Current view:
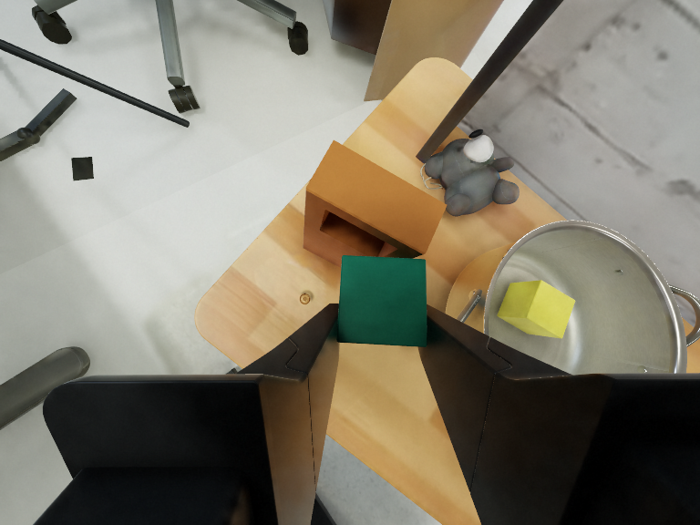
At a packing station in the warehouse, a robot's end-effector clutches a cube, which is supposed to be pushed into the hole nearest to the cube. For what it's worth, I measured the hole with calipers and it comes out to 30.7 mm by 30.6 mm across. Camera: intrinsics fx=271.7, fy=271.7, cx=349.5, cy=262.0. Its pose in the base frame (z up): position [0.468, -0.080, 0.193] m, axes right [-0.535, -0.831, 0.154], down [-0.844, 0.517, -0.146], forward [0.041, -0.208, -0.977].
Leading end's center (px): (379, 266)
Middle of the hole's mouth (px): (354, 238)
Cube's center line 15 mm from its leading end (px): (378, 304)
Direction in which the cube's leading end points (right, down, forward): [0.05, -0.97, 0.24]
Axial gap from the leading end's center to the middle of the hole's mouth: 7.1 mm
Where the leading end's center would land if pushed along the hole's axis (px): (387, 250)
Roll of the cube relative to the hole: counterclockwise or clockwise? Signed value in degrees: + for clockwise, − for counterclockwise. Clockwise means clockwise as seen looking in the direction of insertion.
-12
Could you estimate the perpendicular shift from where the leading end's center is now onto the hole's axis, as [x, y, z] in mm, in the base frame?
[11.7, 7.0, -6.7]
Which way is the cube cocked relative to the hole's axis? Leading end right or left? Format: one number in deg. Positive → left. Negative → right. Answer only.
23
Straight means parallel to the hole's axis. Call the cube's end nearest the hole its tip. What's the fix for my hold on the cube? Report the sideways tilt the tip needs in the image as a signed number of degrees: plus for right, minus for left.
23°
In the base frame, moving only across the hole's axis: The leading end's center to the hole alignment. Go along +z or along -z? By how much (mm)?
6.7 mm -z
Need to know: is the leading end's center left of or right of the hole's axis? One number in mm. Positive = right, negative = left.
14.3
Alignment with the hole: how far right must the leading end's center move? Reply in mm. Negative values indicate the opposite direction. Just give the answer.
-14.3
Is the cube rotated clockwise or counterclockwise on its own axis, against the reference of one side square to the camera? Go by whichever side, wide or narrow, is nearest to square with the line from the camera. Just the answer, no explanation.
Clockwise
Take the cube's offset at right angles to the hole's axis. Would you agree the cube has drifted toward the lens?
Yes
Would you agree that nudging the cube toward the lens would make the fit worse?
Yes
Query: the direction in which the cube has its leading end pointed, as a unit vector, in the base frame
[0.80, -0.59, -0.08]
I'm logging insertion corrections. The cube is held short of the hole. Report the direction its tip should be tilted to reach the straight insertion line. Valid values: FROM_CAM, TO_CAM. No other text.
TO_CAM
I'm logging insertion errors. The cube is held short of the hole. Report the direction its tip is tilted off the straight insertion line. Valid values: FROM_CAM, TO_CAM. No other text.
FROM_CAM
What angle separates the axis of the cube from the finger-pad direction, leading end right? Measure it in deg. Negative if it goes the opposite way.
3
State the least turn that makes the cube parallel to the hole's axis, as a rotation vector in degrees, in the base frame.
[-4, -2, -23]
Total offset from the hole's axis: 15.2 mm
